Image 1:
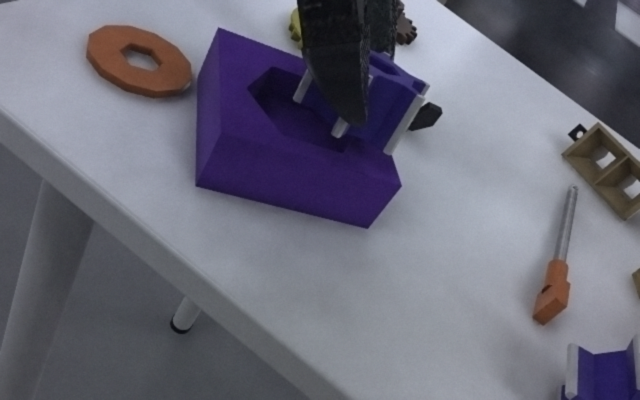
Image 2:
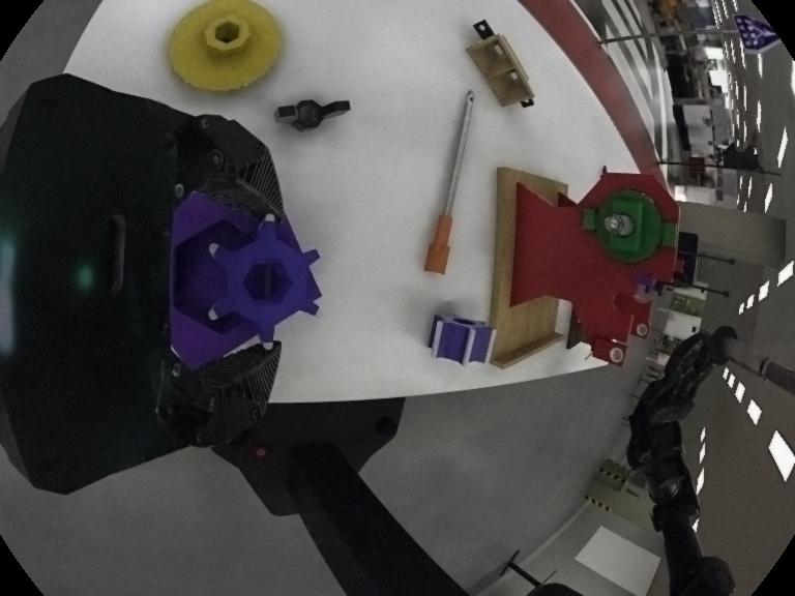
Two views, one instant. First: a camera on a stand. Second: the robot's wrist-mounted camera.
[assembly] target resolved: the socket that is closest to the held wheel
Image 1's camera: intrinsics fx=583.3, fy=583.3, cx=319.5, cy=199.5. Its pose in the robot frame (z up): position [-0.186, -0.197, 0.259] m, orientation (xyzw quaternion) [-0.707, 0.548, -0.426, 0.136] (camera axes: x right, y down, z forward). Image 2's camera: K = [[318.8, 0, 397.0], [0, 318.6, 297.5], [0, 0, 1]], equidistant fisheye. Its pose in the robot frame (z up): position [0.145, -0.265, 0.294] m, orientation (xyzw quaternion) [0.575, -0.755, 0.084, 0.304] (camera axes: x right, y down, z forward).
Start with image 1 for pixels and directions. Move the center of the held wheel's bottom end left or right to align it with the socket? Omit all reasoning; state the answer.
left

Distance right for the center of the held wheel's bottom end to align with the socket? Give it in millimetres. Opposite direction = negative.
-24.0

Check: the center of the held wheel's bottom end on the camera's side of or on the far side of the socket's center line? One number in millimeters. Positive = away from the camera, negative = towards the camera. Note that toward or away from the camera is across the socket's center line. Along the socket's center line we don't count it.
-2.0

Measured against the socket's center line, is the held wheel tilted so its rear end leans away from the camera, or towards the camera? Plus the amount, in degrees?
away, 10 degrees

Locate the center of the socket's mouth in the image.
[306, 107]

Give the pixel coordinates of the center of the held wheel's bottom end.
[347, 119]

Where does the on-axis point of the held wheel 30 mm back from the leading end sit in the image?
[372, 74]

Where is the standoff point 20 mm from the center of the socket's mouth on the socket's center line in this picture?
[321, 81]

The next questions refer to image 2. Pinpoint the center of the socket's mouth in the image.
[222, 278]

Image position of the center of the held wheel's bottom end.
[260, 281]

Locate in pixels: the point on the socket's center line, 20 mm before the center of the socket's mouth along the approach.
[224, 284]

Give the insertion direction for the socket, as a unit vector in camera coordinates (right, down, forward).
[-0.56, -0.22, 0.80]

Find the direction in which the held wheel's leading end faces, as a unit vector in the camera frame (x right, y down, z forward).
[-0.51, -0.05, 0.86]

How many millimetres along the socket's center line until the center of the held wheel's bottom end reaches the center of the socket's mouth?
9.4 mm

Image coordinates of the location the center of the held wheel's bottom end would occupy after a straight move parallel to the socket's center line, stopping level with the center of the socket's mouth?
[258, 279]

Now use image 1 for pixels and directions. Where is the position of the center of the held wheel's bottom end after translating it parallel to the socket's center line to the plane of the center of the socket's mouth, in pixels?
[340, 130]

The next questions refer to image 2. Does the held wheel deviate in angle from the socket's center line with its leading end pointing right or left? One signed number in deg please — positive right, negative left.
+3

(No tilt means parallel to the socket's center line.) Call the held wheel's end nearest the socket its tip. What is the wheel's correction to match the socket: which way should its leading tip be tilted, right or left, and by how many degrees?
Left, 3 degrees
